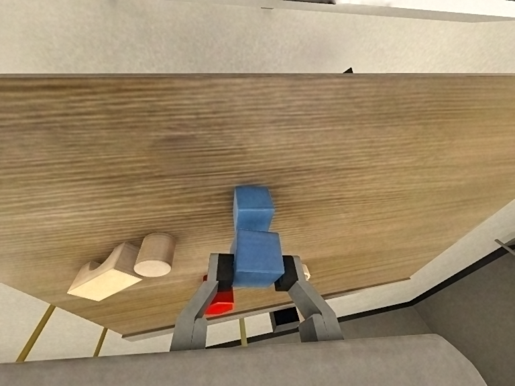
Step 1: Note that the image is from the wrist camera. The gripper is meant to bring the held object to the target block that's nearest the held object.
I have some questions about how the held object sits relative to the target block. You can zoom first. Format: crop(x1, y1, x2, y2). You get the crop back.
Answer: crop(190, 200, 300, 310)
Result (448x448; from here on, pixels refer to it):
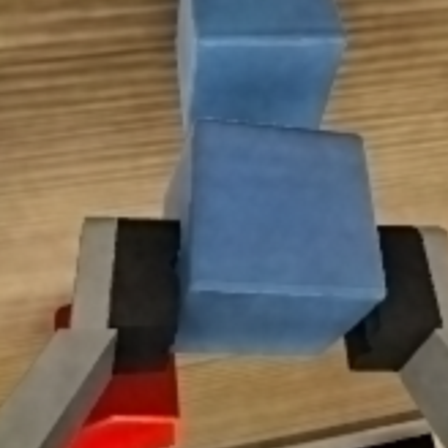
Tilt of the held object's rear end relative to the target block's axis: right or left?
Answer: Left
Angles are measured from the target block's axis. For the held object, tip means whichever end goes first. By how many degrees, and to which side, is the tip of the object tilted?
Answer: 7° to the right
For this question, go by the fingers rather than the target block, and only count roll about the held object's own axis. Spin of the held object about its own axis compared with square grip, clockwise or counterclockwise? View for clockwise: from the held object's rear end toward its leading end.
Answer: Clockwise
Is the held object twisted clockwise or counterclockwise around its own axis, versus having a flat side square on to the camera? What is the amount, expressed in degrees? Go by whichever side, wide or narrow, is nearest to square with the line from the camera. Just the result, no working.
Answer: Clockwise, 18 deg
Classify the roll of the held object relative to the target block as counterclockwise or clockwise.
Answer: Clockwise
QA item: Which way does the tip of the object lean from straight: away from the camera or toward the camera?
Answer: The tip leans 4° toward the camera.
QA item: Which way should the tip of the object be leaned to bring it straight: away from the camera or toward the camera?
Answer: The tip should be leaned 4° away from the camera.
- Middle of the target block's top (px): (264, 94)
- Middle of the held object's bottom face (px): (259, 163)
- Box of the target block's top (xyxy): [184, 39, 350, 144]
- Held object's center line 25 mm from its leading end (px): (267, 309)
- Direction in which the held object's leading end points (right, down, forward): [-0.06, -0.72, 0.69]
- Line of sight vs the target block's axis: 52 deg
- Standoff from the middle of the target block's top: 15.2 mm
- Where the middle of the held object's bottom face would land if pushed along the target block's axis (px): (246, 97)
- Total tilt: 8 deg
